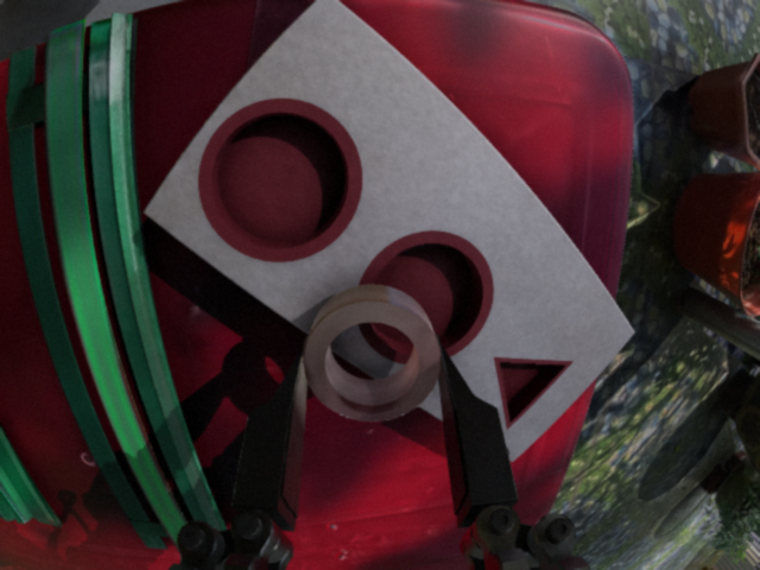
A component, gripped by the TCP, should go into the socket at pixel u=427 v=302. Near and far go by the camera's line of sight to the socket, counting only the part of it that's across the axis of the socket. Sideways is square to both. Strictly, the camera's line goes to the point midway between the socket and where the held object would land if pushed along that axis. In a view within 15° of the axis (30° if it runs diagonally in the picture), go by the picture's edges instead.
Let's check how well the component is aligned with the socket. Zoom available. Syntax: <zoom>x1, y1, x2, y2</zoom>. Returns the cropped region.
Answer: <zoom>120, 70, 560, 510</zoom>
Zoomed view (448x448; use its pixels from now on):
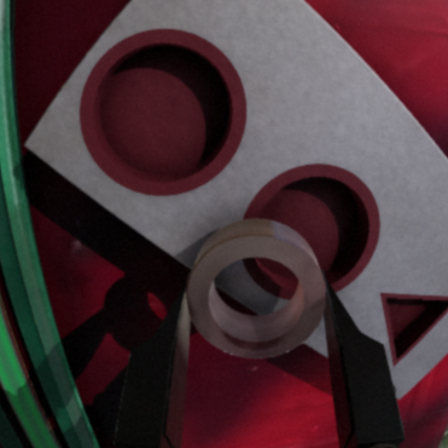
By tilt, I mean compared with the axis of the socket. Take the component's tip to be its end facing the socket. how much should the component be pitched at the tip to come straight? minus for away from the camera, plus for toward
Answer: +8°
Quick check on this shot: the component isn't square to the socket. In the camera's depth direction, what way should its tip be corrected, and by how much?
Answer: Toward the camera, 8°
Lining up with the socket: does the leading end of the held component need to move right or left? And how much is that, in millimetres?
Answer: right, 24.0 mm
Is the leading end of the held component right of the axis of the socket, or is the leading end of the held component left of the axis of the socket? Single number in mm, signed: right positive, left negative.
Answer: -24.0
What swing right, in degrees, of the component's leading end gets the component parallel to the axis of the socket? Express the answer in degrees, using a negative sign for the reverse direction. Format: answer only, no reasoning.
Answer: -7
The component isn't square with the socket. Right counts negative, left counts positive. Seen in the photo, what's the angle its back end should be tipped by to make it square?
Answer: -7°
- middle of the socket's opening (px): (313, 237)
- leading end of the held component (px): (256, 278)
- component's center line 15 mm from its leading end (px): (256, 299)
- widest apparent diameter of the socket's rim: 123 px
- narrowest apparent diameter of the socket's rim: 108 px
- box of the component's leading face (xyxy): [193, 218, 318, 331]
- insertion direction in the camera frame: [-0.19, -0.34, 0.92]
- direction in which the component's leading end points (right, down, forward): [-0.02, -0.27, 0.96]
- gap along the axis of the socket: 8.4 mm
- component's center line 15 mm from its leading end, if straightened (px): (264, 302)
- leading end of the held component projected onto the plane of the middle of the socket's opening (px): (252, 267)
